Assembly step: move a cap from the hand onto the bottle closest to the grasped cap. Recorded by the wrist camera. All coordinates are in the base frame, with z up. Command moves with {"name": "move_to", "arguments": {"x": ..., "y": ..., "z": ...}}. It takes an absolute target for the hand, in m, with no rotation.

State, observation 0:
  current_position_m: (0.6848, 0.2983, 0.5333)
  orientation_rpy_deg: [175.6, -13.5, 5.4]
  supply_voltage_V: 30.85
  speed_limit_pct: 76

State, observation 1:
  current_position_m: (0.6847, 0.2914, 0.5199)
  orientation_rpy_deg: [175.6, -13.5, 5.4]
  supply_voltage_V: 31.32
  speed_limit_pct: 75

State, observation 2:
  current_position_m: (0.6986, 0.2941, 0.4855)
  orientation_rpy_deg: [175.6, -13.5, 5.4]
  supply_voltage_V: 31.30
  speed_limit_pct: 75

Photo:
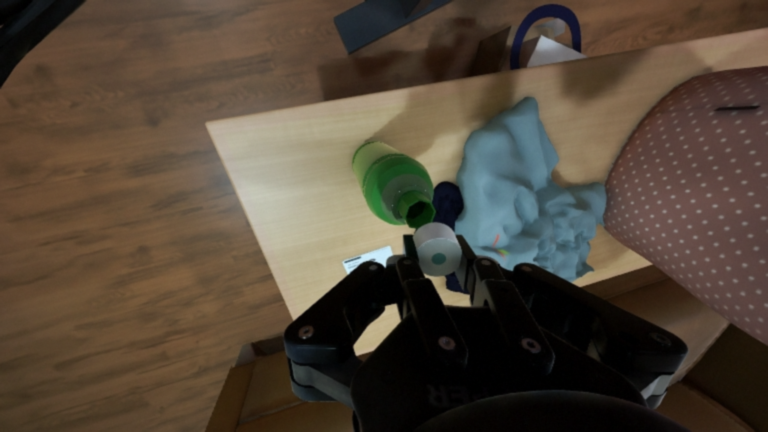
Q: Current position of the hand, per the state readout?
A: (0.6986, 0.2941, 0.4855)
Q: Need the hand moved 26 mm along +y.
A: {"name": "move_to", "arguments": {"x": 0.6986, "y": 0.3201, "z": 0.4855}}
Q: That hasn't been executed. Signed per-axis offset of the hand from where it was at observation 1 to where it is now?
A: (0.0139, 0.0027, -0.0344)
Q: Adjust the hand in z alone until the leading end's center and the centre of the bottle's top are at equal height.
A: {"name": "move_to", "arguments": {"x": 0.6986, "y": 0.2941, "z": 0.4697}}
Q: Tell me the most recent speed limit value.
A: 75%
